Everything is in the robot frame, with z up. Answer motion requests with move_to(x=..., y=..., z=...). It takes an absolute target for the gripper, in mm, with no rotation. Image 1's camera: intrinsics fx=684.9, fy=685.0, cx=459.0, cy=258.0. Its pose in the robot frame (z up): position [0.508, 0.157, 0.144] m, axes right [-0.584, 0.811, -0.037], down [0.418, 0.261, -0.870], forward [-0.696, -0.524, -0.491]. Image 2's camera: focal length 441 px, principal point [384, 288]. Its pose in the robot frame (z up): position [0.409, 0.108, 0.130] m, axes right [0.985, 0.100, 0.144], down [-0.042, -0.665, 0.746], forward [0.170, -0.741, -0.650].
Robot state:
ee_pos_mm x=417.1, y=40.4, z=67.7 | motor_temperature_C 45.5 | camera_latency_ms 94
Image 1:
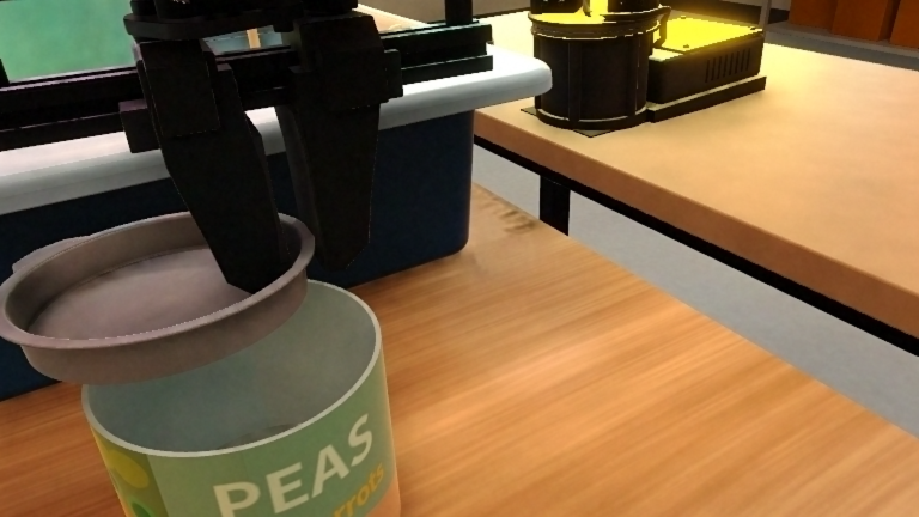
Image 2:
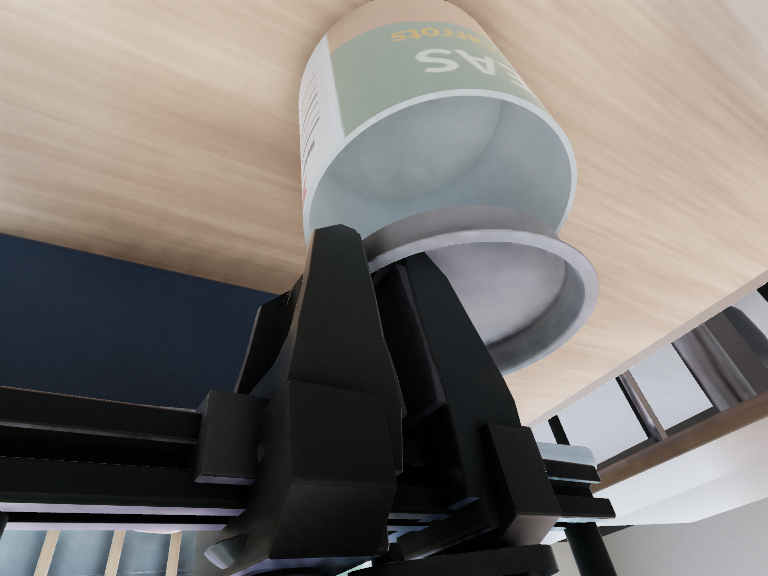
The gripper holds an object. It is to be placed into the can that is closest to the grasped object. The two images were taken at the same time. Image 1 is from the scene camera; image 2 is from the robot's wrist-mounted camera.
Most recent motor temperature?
45.5 C
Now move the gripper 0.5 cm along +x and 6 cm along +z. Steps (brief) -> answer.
Now at x=417.1, y=40.4, z=67.7
Move by x=5.0, y=0.0, z=60.0
x: 417.1 + 5.0 = 422.1
y: 40.4 + 0.0 = 40.4
z: 67.7 + 60.0 = 127.7
Answer: move_to(x=422.1, y=40.4, z=127.7)
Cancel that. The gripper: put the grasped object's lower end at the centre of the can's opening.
move_to(x=414.4, y=57.0, z=60.2)
